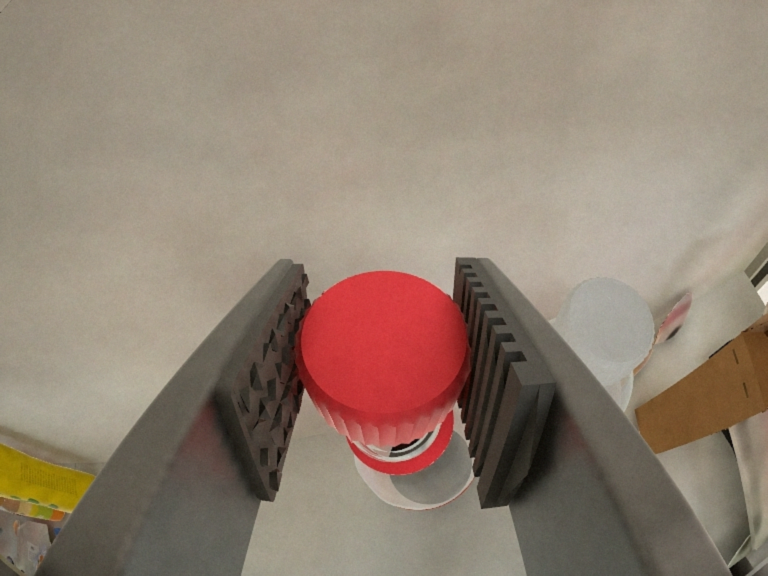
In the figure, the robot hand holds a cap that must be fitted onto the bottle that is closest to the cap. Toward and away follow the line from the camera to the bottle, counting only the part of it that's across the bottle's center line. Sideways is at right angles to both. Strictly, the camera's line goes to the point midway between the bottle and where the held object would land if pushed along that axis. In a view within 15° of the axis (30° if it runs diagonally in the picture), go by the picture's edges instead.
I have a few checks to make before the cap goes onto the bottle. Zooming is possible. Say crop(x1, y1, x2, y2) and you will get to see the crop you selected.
crop(260, 280, 520, 540)
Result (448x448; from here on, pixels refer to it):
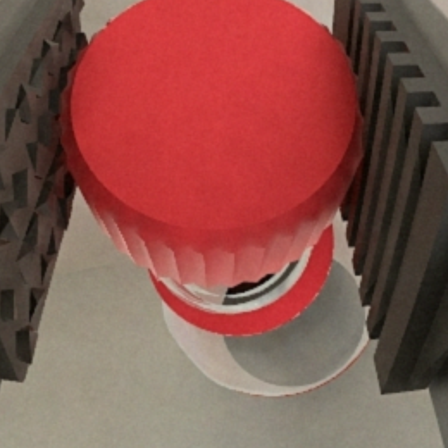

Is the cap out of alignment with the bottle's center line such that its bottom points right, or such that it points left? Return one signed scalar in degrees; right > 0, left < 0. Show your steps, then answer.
Bottom at (214, 164)
10 mm back along its center line: (213, 123)
If it were straight, that would be at (196, 131)
The difference has a component of 18.8 px right
At about 9.75 px/mm, that's 18.8 / 9.75 = 1.9 mm
Its rear end leans asin(1.9 / 10) = 11° that way, so its bottom points left
Answer: -11
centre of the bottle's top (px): (223, 221)
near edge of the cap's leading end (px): (283, 272)
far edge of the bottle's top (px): (182, 154)
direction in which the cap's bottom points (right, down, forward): [0.01, 0.63, 0.78]
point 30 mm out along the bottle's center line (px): (173, 149)
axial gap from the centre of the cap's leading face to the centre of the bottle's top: 19.7 mm
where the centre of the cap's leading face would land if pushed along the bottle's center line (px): (238, 207)
